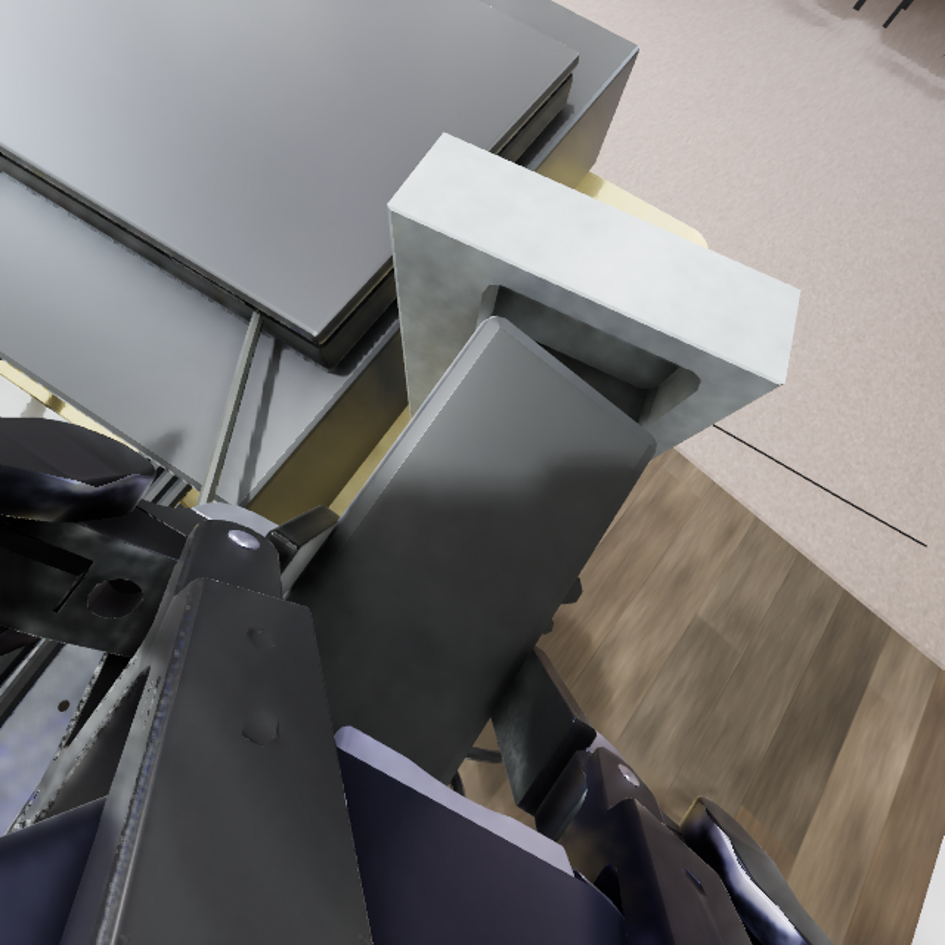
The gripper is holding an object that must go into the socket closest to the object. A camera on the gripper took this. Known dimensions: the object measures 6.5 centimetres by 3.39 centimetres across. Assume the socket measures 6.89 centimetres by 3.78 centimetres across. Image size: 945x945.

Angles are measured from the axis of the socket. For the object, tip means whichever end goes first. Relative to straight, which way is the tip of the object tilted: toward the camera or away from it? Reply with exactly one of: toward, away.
toward

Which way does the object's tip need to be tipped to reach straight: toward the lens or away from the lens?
Away from the lens, by 11°.

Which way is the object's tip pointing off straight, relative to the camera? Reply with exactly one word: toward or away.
toward

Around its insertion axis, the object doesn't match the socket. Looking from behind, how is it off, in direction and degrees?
Clockwise by 11°

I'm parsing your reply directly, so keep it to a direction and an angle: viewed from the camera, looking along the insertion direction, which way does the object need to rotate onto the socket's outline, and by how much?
counterclockwise 11°

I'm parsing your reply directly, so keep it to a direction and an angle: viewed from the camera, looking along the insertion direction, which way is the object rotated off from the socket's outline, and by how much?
clockwise 11°

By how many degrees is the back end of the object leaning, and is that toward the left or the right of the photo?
11°, toward the left.

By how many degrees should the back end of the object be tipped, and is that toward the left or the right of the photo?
11°, toward the right.

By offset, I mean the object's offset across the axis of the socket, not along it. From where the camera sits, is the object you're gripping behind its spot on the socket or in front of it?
Behind

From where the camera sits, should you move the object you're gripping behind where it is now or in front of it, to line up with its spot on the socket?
In front
